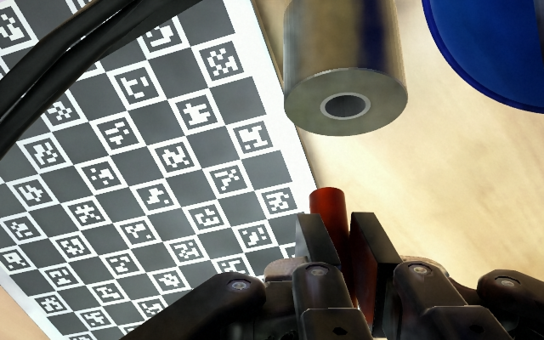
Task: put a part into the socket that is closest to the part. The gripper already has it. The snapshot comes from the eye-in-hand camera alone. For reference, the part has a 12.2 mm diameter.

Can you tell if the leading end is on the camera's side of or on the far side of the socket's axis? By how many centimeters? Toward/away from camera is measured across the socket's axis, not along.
far side, 0.81 cm
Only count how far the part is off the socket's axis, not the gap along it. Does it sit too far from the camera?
Yes.
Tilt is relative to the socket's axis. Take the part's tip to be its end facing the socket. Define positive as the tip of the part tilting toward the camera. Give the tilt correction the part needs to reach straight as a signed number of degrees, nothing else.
4
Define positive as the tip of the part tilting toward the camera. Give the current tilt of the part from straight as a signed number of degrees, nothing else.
-4
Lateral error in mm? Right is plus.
-8.1 mm
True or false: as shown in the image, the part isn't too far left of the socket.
False
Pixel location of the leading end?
[326, 194]
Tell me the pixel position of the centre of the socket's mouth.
[345, 106]
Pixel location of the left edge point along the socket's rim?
[324, 108]
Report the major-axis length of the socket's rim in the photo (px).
41 px
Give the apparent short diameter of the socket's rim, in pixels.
22 px
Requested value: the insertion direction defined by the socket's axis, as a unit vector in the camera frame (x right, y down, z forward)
[0.00, -0.90, 0.44]
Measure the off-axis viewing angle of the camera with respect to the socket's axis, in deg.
57 degrees
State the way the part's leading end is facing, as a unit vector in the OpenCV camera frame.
[-0.03, -0.86, 0.50]
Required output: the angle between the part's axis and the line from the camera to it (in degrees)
63 degrees
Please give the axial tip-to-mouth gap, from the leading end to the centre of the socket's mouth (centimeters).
2.95 cm
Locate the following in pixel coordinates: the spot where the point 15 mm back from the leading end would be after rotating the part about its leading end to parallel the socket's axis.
[328, 236]
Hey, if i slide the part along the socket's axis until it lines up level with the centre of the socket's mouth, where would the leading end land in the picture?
[323, 120]
